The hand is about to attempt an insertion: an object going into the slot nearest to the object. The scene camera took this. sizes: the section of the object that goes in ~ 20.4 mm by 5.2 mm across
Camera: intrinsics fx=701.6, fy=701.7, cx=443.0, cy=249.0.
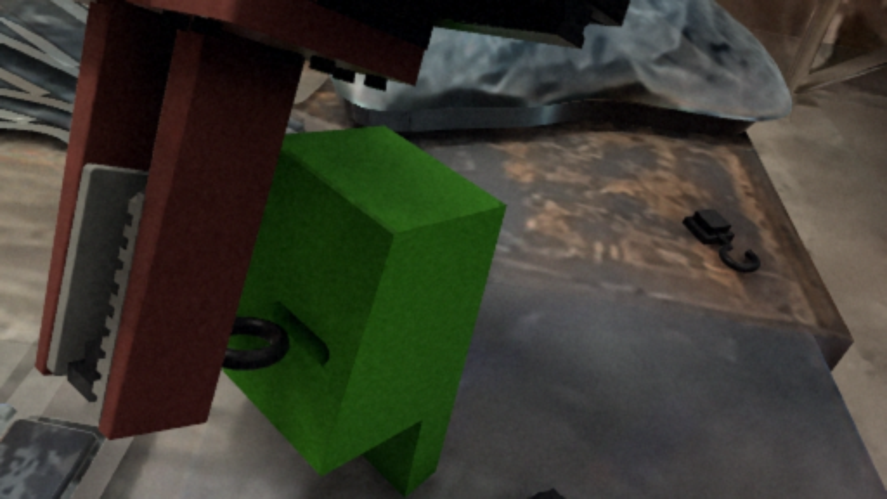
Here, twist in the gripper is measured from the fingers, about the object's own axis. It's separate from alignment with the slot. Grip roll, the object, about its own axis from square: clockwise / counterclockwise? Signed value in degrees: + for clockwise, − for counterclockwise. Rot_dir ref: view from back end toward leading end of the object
1.7
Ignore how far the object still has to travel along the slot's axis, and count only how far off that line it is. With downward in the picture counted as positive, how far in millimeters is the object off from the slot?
-2 mm
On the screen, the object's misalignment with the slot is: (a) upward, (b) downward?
(a) upward
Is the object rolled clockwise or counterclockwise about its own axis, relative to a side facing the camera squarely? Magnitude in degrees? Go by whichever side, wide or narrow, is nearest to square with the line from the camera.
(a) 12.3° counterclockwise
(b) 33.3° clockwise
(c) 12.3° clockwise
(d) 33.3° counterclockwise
b
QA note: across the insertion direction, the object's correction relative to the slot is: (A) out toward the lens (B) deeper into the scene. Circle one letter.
A
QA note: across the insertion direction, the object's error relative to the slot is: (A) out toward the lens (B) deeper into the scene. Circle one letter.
B
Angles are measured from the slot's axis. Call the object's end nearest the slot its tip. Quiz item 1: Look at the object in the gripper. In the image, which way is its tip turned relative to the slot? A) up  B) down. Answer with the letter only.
B
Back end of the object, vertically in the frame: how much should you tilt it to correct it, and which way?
2.3°, down
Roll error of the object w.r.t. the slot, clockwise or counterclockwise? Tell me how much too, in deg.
counterclockwise, 12.7°
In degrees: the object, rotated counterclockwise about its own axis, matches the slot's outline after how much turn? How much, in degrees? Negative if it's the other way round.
-12.7
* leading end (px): (281, 331)
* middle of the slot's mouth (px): (299, 332)
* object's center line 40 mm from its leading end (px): (105, 382)
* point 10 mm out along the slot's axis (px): (263, 345)
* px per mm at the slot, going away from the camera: 2.6
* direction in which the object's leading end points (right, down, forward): [0.65, -0.15, 0.75]
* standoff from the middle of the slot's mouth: 3 mm
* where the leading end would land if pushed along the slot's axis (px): (291, 327)
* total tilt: 2.3°
